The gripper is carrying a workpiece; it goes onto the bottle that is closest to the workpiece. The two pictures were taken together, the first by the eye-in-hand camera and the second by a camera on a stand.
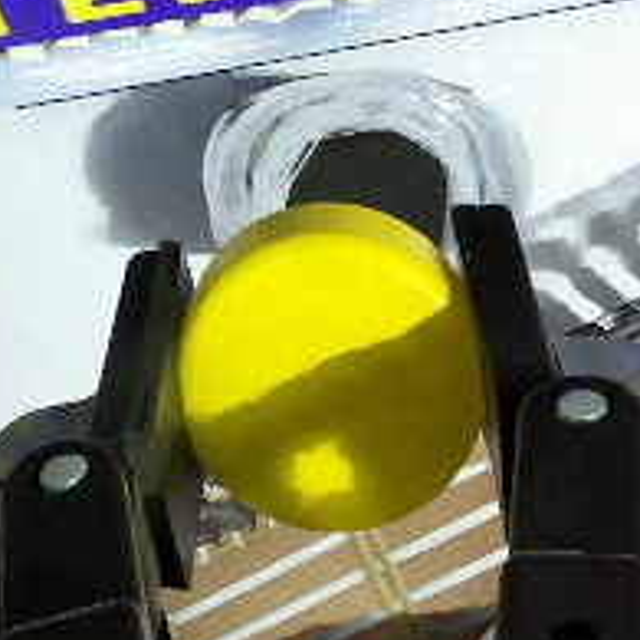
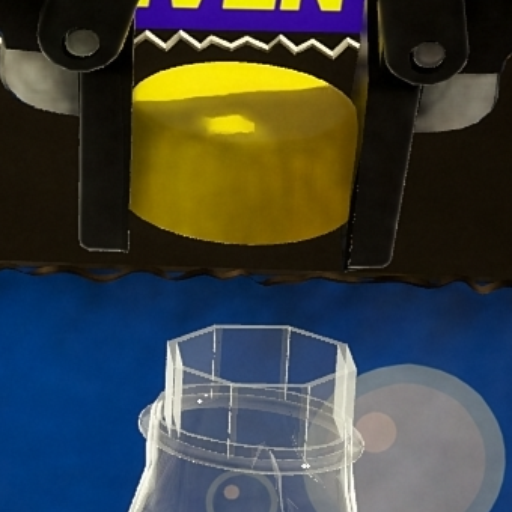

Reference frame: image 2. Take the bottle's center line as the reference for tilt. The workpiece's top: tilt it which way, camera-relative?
Away from the camera.

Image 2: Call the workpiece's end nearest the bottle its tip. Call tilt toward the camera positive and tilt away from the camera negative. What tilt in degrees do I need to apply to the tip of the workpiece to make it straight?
+7°

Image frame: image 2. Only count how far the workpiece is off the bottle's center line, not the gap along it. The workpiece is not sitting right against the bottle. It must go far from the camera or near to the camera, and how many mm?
Far from the camera, by 12.2 mm.

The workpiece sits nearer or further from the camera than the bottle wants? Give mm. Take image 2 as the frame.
Nearer, 12.2 mm.
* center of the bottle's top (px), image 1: (370, 221)
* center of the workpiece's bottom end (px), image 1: (332, 345)
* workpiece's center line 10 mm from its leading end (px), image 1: (330, 372)
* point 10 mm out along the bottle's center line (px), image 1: (369, 227)
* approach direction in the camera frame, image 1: [0.04, -0.11, 0.99]
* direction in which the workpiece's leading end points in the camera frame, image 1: [0.03, -0.23, 0.97]
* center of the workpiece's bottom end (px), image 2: (237, 198)
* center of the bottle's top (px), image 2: (261, 354)
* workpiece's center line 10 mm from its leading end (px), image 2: (240, 136)
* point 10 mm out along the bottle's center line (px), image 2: (265, 294)
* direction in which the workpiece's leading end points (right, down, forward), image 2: [-0.03, 0.88, 0.48]
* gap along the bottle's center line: 29.0 mm
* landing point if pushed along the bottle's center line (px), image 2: (226, 379)
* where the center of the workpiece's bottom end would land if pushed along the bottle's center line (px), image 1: (340, 309)

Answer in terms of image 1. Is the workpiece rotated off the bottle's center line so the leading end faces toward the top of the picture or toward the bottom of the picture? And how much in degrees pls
7° up

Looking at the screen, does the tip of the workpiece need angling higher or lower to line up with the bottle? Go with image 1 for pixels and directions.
Lower
